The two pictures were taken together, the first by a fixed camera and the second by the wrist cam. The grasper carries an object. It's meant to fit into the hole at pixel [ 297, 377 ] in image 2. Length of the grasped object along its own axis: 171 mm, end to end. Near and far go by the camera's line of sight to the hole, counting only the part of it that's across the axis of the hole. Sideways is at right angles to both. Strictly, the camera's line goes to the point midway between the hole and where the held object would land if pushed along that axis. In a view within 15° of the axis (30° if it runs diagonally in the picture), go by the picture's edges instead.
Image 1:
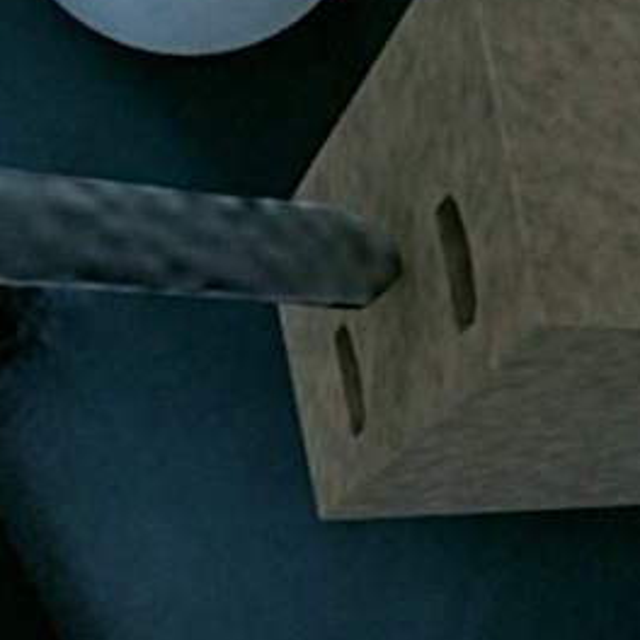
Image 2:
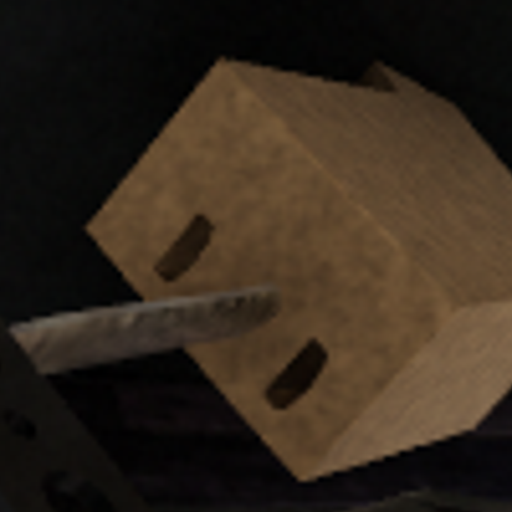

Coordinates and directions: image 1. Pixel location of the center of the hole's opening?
x=458, y=261

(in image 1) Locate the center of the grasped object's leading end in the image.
x=396, y=260

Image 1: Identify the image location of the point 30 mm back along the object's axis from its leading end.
x=78, y=227

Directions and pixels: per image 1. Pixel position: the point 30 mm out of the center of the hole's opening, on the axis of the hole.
x=118, y=237

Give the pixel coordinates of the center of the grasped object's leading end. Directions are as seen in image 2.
x=272, y=309

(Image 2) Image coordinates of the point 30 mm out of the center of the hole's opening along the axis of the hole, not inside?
x=174, y=397

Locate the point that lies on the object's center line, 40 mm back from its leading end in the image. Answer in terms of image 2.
x=109, y=340

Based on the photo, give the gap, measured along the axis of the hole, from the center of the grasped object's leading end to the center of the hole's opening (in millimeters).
1.1 mm

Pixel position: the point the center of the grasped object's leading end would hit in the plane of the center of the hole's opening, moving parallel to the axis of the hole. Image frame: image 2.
x=276, y=309

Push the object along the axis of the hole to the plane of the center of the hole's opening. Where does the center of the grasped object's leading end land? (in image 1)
x=406, y=260

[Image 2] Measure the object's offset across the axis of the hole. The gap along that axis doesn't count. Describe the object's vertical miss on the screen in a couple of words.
Too far up

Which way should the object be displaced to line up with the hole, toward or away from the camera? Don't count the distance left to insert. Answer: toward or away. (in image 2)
toward

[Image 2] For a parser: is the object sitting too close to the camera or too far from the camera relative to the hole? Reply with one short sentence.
It is too far from the camera.

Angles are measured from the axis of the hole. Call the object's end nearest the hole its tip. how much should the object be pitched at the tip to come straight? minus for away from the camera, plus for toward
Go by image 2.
+2°

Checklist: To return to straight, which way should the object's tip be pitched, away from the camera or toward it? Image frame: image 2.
The tip should be pitched 2° toward the camera.

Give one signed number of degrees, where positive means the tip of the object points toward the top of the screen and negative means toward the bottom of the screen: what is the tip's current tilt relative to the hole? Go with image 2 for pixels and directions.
3

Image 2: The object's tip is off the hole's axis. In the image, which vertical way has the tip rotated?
Up

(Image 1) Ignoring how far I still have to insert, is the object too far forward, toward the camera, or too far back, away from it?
It's too far back.

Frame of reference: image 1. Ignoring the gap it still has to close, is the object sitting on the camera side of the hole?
No
